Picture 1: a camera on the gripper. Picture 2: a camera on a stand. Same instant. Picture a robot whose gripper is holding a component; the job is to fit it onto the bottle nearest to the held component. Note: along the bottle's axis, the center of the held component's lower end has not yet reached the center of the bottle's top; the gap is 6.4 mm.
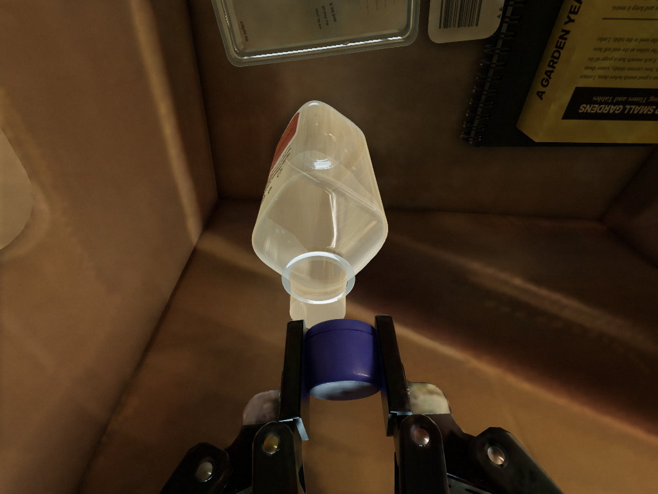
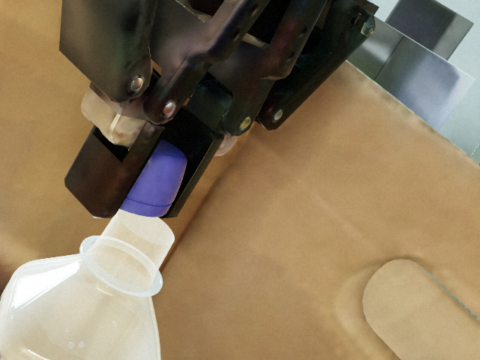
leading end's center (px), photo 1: (340, 334)
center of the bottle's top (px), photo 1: (317, 312)
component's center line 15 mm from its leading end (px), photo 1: (343, 372)
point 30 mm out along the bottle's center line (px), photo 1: (316, 384)
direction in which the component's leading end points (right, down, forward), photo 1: [-0.03, -0.77, 0.64]
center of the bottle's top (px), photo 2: (146, 224)
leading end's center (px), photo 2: (127, 198)
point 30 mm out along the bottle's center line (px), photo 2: (187, 156)
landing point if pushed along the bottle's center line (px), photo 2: (118, 213)
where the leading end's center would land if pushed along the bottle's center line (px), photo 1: (340, 321)
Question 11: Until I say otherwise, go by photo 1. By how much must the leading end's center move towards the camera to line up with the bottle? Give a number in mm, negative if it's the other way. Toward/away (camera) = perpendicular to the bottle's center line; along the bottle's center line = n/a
6.0
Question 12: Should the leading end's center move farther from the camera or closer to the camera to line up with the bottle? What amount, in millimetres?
6.0 mm closer
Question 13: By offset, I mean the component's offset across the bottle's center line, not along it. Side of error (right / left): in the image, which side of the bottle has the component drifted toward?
Right
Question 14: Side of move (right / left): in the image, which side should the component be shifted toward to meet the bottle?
Left
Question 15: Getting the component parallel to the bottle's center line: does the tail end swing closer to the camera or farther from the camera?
closer
